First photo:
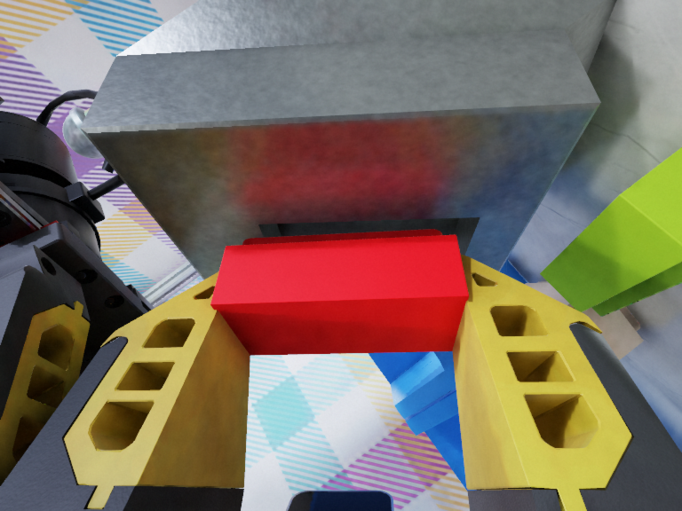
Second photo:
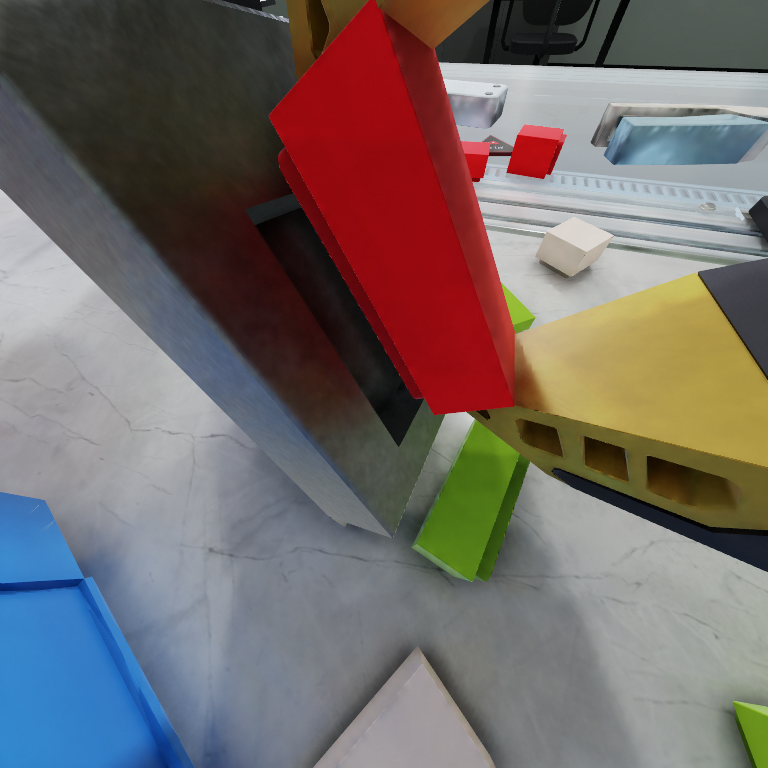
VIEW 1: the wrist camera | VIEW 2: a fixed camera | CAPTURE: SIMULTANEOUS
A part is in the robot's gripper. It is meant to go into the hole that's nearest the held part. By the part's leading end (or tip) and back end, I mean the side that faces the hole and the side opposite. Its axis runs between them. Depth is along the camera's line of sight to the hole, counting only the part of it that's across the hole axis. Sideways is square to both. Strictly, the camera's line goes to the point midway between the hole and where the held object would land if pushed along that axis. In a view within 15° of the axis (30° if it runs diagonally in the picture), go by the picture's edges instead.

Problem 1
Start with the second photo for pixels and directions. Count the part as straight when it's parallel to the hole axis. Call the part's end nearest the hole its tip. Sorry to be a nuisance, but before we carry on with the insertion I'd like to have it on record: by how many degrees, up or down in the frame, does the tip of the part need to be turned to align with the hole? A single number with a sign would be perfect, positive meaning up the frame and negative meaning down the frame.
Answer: +2°

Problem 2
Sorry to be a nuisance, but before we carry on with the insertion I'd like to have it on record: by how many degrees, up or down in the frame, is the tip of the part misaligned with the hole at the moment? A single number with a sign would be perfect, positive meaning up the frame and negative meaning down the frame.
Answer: -2°

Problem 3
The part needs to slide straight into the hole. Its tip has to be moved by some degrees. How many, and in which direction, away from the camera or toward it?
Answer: 7 degrees, away from the camera.

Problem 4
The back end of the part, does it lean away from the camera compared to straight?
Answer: Yes

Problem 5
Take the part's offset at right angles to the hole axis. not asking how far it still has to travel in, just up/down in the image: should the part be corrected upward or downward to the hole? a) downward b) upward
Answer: a

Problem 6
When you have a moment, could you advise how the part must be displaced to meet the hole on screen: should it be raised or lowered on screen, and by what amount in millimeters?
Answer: Lowered, 8.1 mm

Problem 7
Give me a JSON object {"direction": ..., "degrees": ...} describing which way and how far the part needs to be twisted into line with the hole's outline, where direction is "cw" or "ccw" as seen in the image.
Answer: {"direction": "cw", "degrees": 2}
